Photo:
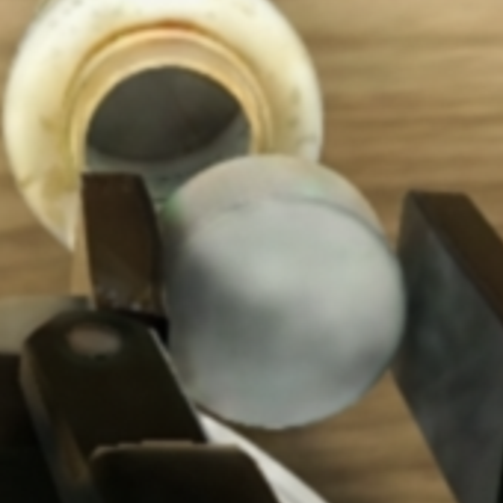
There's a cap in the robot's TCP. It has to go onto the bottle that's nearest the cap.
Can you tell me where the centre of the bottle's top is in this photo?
(169, 151)

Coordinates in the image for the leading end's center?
(262, 268)

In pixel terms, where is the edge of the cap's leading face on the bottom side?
(258, 382)

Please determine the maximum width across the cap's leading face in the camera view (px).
249 px

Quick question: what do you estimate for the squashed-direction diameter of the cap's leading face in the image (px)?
227 px

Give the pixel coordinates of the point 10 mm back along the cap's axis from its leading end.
(279, 311)

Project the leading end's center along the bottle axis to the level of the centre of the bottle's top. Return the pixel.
(255, 251)

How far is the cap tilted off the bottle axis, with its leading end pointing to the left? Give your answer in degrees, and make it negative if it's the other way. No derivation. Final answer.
+5

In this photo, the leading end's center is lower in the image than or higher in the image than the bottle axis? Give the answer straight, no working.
lower

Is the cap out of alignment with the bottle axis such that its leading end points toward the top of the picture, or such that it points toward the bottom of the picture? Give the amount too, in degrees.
up, 11 degrees
